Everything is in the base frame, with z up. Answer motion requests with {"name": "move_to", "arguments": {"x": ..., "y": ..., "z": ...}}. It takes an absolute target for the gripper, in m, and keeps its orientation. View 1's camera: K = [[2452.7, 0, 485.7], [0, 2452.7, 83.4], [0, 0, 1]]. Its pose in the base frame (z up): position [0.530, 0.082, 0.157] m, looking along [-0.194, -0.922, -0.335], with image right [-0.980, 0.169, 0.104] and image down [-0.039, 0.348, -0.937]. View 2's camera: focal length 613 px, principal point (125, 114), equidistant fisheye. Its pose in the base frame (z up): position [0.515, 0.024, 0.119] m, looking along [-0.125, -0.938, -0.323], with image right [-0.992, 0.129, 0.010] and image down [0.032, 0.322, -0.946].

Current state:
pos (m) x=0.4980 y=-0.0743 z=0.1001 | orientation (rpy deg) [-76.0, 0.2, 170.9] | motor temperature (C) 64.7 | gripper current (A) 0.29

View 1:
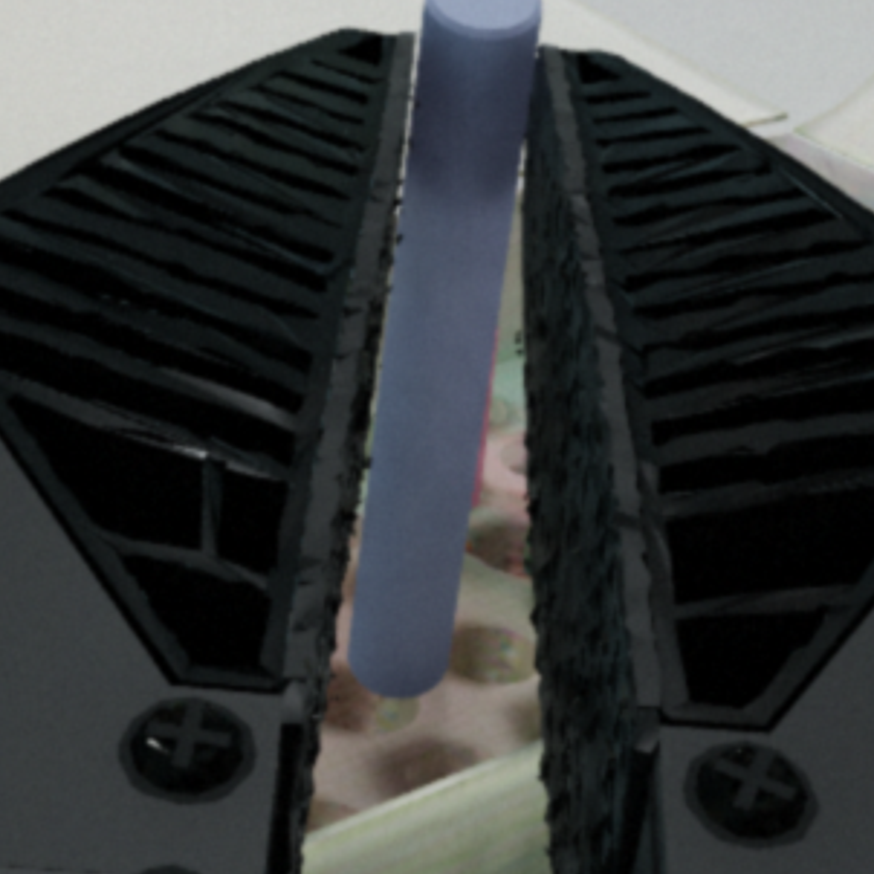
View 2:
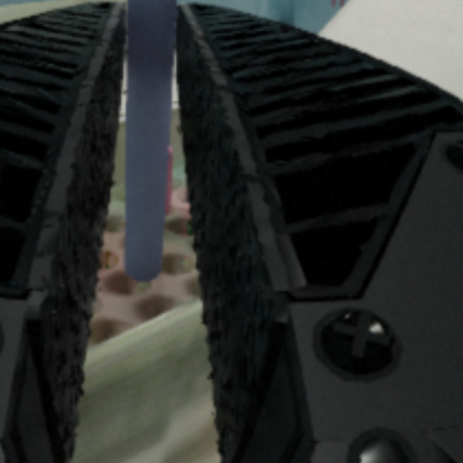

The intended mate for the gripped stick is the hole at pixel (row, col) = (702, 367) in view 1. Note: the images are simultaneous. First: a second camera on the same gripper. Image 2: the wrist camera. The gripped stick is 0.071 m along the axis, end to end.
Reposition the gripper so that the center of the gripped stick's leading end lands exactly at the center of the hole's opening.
{"name": "move_to", "arguments": {"x": 0.5008, "y": -0.0709, "z": 0.0979}}
